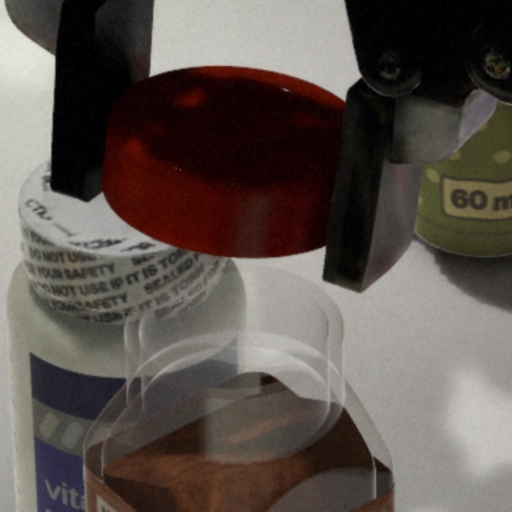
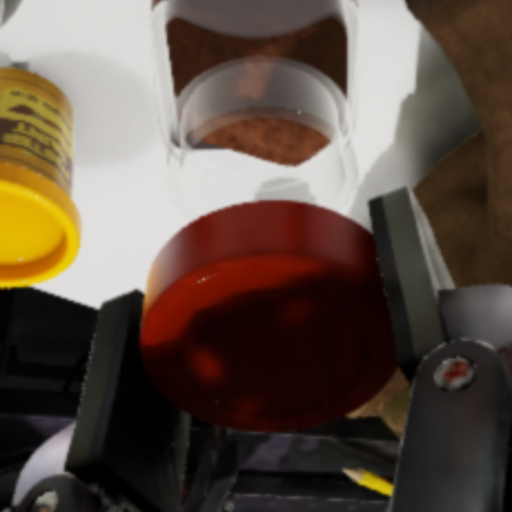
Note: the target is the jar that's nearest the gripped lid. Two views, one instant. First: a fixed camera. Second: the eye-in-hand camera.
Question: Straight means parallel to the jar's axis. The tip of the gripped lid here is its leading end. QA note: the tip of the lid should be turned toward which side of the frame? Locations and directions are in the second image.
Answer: Left

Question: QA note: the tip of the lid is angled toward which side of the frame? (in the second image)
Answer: Right

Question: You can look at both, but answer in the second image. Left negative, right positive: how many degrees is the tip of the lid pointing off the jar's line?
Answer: 1.5°

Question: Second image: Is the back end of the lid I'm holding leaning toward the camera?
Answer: Yes.

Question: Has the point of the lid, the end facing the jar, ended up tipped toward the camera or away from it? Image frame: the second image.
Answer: Away from it

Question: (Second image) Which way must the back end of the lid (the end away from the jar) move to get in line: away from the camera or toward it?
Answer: Away from the camera
